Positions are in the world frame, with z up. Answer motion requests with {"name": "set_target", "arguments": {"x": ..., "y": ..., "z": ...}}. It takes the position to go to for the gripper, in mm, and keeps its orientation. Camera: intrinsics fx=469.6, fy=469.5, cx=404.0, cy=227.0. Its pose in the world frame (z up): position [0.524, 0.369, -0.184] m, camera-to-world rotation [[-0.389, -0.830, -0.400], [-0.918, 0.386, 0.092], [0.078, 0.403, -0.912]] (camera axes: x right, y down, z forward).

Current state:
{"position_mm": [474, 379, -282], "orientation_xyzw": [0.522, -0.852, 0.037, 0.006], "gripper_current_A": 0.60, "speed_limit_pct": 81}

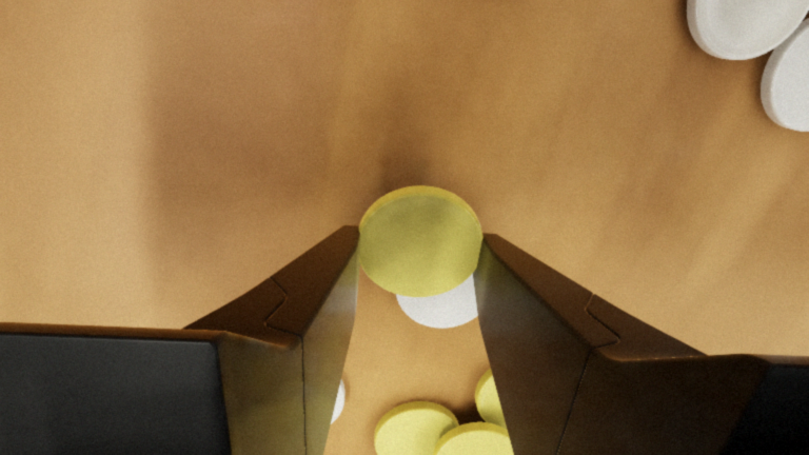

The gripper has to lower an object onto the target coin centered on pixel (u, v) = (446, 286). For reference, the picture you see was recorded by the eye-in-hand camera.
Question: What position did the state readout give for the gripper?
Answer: [474, 379, -282]
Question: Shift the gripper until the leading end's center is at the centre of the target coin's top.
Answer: {"name": "set_target", "arguments": {"x": 451, "y": 379, "z": -296}}
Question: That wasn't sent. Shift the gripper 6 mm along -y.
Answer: {"name": "set_target", "arguments": {"x": 474, "y": 373, "z": -282}}
